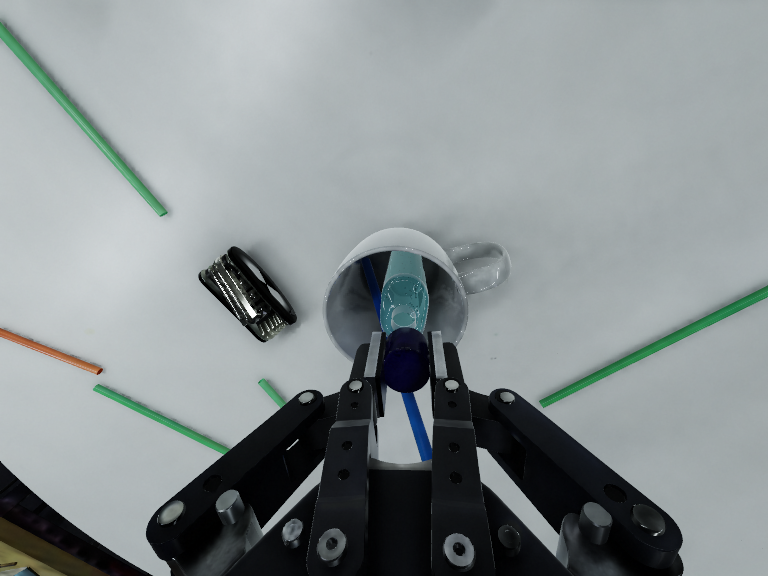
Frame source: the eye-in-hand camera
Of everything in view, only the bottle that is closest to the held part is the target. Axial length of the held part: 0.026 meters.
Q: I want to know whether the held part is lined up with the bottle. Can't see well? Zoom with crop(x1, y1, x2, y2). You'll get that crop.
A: crop(330, 260, 480, 410)
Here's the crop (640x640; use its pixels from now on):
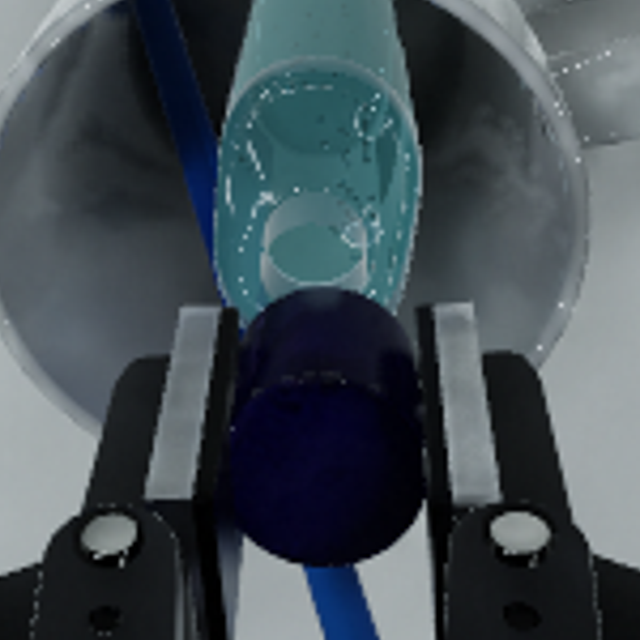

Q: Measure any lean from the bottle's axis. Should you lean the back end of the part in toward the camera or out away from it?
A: away

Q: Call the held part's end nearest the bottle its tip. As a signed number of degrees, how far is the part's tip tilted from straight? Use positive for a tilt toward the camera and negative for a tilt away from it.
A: -6.7°

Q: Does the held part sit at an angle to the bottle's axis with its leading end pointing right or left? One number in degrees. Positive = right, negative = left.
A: 0.5

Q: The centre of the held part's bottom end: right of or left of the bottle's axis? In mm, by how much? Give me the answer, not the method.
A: 1.7 mm right

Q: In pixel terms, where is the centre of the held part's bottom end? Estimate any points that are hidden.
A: [325, 368]

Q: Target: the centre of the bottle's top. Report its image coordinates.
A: [317, 240]

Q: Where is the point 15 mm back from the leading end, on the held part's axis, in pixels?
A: [323, 425]

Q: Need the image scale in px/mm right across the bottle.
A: 6.7

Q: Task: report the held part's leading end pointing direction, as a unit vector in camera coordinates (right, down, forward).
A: [0.09, -0.27, 0.96]

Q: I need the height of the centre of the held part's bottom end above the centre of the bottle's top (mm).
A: 34.2

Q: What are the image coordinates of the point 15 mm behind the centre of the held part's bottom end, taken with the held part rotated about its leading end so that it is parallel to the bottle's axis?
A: [324, 439]

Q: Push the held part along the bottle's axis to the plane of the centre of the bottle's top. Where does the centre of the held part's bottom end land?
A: [328, 243]
